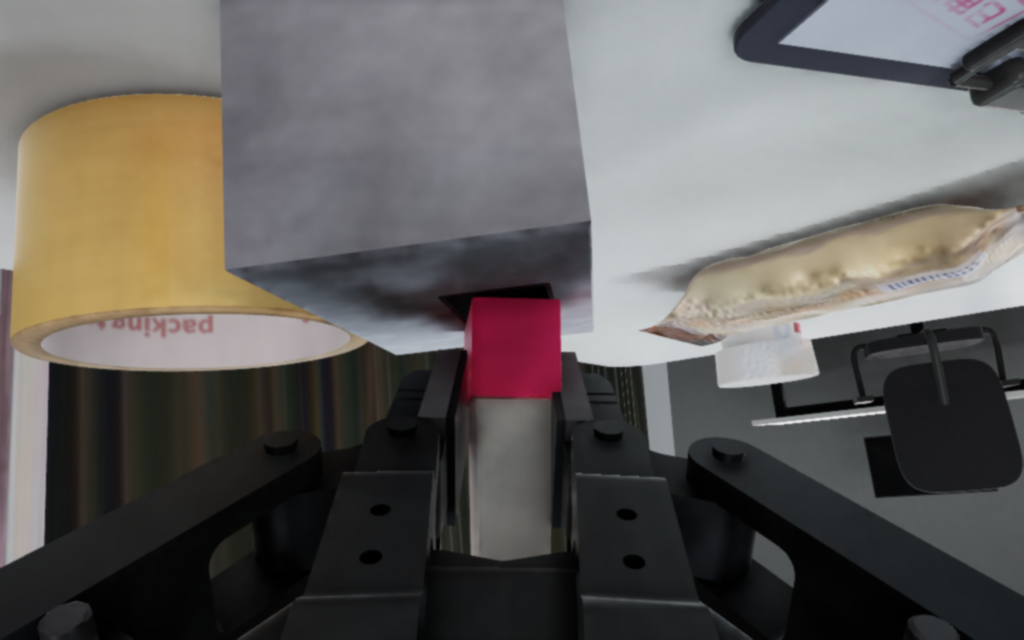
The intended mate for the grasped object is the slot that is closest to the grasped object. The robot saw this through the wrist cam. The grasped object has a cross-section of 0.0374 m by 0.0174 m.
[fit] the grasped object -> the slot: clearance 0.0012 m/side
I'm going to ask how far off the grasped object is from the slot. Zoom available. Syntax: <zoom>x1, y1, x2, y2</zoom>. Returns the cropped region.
<zoom>270, 150, 690, 570</zoom>
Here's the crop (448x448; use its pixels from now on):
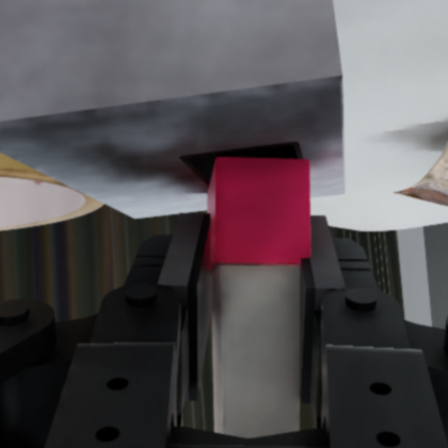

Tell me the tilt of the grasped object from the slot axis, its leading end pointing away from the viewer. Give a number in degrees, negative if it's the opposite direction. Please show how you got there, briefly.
If it were straight, the grasped object would be seen about 78° from end-on
It's seen about 78° from end-on
Its rear end leans 78 - 78 = 0°
Answer: 0

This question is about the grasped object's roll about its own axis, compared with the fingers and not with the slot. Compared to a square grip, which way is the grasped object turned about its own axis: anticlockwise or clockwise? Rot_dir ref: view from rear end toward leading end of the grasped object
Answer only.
Clockwise

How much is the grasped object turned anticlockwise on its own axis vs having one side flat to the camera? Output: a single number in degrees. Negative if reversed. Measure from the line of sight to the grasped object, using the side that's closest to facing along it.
-6

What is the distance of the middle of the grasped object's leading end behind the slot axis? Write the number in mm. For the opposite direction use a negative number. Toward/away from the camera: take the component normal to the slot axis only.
-0.2

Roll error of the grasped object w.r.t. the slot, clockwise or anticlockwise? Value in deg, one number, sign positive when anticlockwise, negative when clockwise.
-13

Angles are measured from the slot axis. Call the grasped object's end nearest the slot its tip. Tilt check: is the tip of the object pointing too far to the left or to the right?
right

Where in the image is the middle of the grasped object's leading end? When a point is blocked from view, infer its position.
[253, 178]

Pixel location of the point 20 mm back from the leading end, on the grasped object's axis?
[252, 275]

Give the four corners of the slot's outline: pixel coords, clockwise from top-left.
[186, 158], [293, 144], [305, 184], [222, 194]

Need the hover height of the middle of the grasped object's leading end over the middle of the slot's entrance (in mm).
1.2 mm

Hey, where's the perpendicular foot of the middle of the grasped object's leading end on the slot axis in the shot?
[253, 178]

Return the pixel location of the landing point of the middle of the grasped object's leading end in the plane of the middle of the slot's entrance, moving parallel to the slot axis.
[252, 172]

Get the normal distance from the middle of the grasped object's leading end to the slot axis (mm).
0.2 mm
